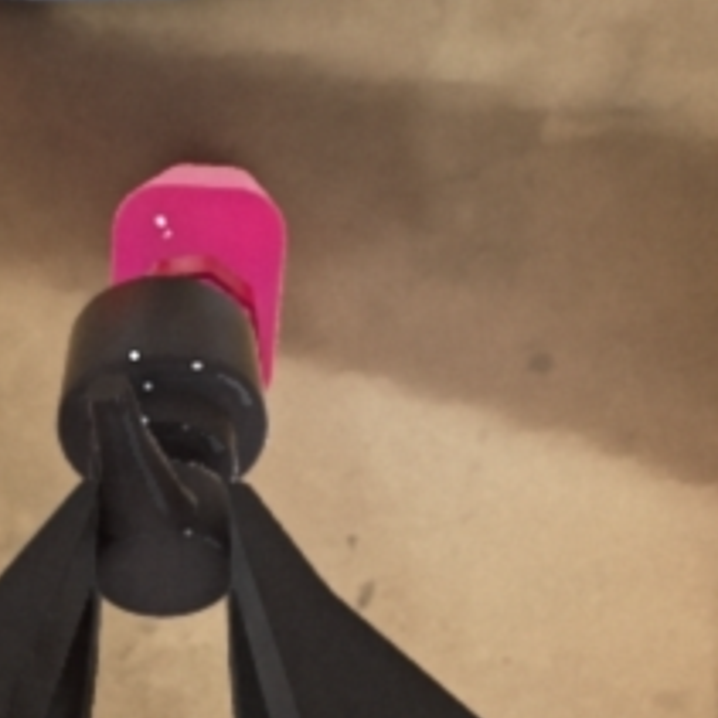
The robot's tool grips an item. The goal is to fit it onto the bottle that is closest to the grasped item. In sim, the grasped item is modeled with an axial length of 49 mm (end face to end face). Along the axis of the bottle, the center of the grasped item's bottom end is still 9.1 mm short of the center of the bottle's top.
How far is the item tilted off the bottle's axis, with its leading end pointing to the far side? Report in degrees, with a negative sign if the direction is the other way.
-20

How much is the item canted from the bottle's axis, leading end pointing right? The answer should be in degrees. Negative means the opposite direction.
-8

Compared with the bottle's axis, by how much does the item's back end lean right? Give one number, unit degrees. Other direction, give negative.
8

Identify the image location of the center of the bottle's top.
(189, 342)

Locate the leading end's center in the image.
(162, 354)

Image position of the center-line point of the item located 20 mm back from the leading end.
(163, 429)

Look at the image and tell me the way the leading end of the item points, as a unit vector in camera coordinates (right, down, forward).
[-0.02, -0.60, 0.80]

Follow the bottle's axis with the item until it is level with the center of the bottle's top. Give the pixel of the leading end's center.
(165, 341)

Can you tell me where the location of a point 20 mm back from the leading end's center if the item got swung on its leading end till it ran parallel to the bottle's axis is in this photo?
(152, 390)
